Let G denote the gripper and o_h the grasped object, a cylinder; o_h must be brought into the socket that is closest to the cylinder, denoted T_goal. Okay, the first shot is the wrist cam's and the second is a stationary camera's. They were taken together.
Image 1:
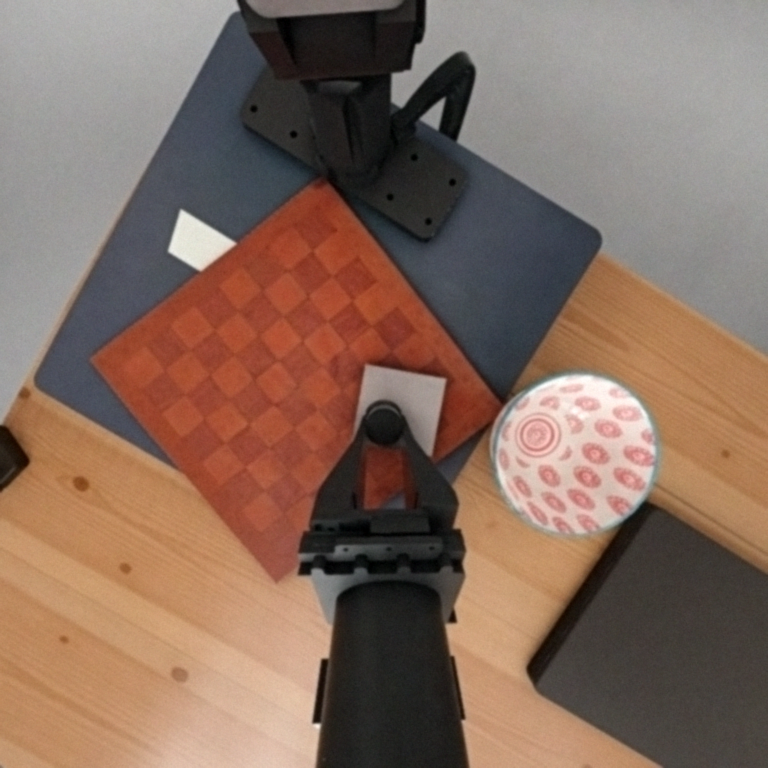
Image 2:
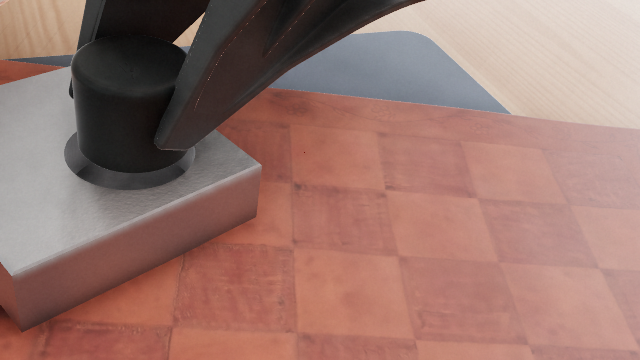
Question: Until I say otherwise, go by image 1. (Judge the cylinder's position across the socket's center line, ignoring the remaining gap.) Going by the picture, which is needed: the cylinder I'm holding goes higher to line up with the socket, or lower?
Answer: higher
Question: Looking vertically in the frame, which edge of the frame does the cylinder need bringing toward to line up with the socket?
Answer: The top edge
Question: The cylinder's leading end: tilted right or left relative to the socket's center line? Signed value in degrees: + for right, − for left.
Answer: 0
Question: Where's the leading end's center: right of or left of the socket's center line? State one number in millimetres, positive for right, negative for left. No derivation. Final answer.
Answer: +0.4
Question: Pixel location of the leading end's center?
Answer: (383, 421)
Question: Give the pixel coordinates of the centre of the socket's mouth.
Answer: (383, 418)
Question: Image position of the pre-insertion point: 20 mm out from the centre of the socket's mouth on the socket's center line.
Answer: (383, 423)
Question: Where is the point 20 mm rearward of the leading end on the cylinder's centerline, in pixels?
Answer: (383, 426)
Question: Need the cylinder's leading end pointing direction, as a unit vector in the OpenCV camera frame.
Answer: [0.00, -0.04, 1.00]
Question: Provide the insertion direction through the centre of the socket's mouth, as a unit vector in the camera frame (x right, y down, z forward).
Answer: [0.00, -0.04, 1.00]
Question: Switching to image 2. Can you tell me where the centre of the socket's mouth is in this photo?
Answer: (131, 150)
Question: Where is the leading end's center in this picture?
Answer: (135, 140)
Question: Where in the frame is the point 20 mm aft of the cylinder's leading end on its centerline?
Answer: (133, 74)
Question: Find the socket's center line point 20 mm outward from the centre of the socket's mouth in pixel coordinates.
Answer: (129, 84)
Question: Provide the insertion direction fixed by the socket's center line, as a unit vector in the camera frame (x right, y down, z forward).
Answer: [-0.14, 0.78, 0.60]
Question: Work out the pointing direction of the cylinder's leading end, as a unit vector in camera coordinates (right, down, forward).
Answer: [-0.14, 0.78, 0.61]
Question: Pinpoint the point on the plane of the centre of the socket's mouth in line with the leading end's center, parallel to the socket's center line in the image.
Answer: (135, 146)
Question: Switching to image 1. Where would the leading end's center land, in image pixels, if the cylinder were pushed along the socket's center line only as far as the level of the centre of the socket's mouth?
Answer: (383, 421)
